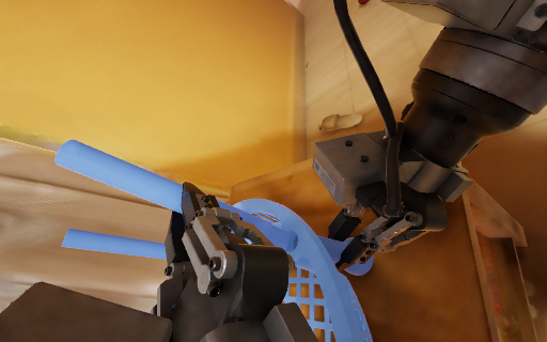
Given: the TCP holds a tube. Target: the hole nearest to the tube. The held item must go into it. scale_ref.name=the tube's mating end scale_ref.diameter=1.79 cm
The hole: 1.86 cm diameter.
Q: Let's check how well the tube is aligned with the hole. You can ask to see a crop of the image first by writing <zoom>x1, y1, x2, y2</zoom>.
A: <zoom>230, 190, 340, 300</zoom>
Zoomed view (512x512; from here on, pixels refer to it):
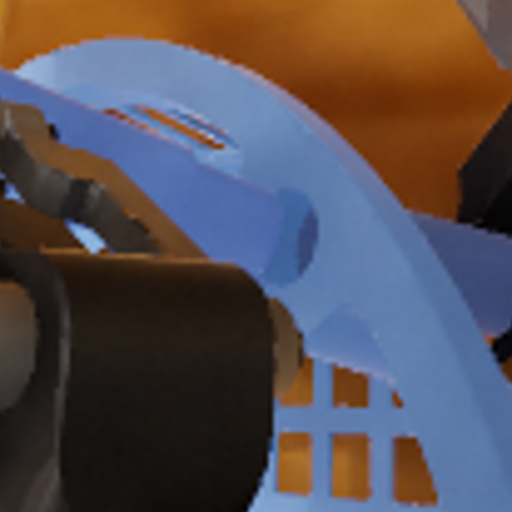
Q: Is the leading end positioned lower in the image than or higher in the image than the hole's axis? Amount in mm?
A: 1 mm lower
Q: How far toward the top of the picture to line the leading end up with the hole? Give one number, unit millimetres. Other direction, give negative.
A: 1
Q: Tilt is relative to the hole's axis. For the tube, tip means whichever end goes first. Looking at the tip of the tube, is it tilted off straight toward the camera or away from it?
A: Toward
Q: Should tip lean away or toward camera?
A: away
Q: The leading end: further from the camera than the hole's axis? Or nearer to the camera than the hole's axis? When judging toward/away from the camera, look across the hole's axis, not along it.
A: Further
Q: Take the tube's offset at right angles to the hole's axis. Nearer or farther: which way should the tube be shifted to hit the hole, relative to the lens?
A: Nearer
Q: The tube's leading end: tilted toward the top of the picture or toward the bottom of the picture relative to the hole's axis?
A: Down
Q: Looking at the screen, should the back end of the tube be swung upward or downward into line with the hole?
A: downward
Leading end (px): [261, 238]
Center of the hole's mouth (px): [283, 236]
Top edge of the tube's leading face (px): [276, 193]
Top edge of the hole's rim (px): [292, 187]
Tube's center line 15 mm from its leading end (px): [193, 210]
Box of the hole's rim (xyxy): [252, 188, 317, 286]
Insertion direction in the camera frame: [0.78, 0.33, 0.54]
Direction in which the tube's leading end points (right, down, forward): [0.88, 0.42, 0.23]
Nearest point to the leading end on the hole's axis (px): [271, 233]
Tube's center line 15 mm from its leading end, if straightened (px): [201, 224]
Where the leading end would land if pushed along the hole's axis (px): [274, 241]
